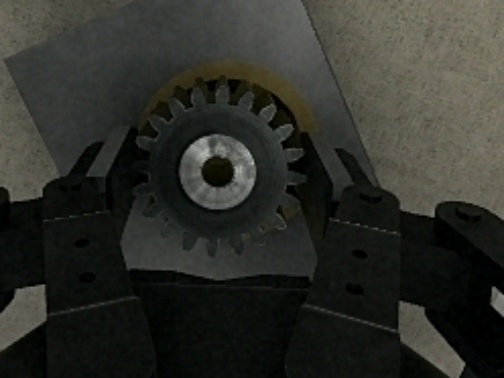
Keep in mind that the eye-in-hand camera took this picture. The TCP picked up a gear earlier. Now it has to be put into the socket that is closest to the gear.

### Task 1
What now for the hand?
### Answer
Tilt the gear's tail end 5° away from the camera, pivoting on its leading end. Shift the gear 3.1 mm right and 2.2 mm away from the camera. Then guide it straight in.
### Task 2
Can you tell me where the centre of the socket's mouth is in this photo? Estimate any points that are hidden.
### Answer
[227, 152]
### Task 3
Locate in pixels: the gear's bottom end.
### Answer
[217, 151]
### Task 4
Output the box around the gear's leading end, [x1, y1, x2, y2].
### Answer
[142, 75, 295, 225]
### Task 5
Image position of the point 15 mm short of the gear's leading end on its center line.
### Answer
[217, 166]
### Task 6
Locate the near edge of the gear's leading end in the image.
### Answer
[218, 74]
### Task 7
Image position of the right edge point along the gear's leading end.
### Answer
[296, 153]
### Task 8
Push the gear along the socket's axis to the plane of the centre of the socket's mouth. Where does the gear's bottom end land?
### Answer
[218, 146]
